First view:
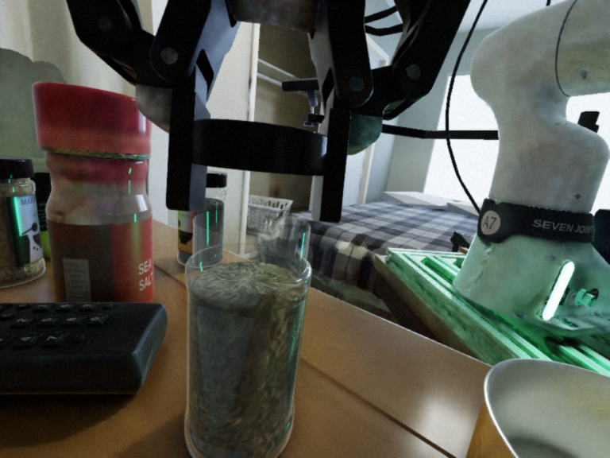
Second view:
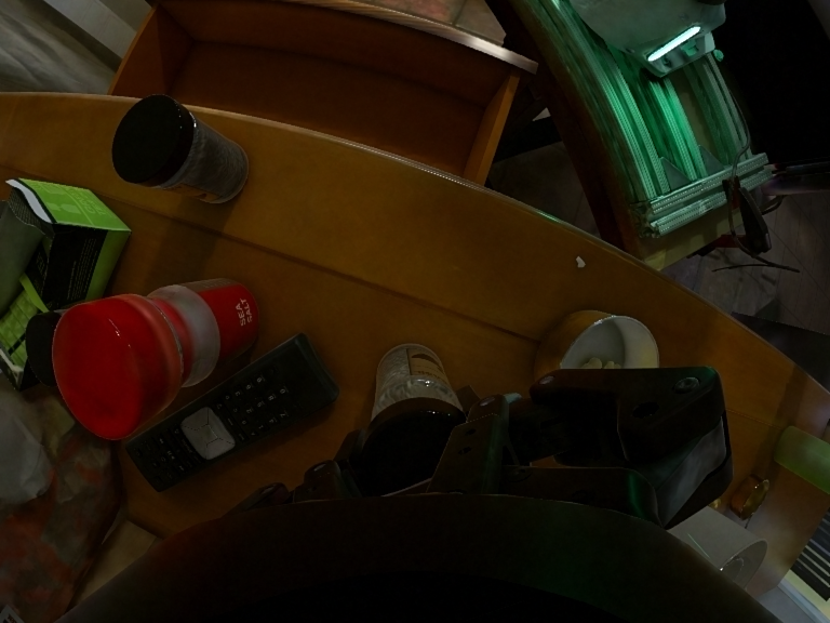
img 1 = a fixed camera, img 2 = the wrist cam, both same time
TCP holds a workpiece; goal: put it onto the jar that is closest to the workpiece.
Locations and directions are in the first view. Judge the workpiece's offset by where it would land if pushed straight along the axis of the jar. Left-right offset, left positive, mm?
-0.9 mm
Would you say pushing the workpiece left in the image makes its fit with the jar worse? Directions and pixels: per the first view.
No
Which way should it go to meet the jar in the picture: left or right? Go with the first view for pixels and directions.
Left
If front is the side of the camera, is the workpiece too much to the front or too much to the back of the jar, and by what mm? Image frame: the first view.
Too much to the back, 4.6 mm.
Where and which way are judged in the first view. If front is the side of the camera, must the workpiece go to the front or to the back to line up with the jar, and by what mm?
To the front, 4.6 mm.
